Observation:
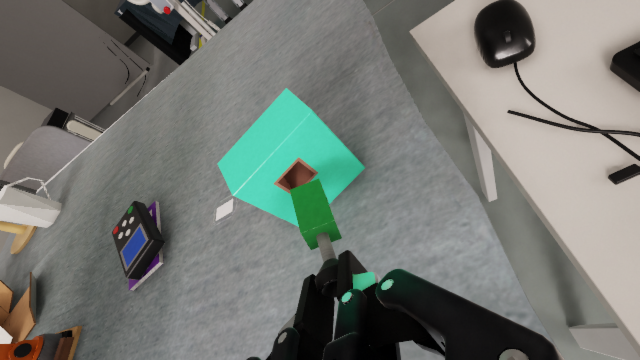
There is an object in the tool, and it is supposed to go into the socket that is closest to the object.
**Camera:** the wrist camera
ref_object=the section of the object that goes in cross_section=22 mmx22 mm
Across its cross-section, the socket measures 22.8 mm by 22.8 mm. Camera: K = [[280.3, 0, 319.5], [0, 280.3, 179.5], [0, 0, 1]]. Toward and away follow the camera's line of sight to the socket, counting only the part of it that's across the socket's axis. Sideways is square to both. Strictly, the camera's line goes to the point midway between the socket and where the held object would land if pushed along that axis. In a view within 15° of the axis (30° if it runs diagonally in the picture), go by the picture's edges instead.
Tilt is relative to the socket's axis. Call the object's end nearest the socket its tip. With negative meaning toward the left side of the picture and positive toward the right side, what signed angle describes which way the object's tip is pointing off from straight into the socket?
+14.7°
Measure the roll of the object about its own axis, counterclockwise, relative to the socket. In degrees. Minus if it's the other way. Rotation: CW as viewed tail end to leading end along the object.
-20.4
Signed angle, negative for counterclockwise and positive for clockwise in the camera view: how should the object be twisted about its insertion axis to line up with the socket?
-20.4°
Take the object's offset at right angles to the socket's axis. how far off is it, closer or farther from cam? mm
closer, 1.8 mm
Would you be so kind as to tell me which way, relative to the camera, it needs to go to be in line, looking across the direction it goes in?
Away from the camera
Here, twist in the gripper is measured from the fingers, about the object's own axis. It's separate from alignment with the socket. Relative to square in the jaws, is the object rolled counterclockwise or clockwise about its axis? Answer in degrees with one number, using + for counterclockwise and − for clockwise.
-20.1
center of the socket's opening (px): (296, 178)
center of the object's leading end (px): (308, 193)
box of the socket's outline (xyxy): [277, 160, 314, 193]
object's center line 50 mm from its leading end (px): (327, 252)
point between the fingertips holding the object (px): (337, 276)
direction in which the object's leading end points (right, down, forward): [-0.25, -0.67, 0.70]
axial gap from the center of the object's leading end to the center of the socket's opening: 21.4 mm
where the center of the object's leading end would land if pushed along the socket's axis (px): (295, 176)
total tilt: 15.3°
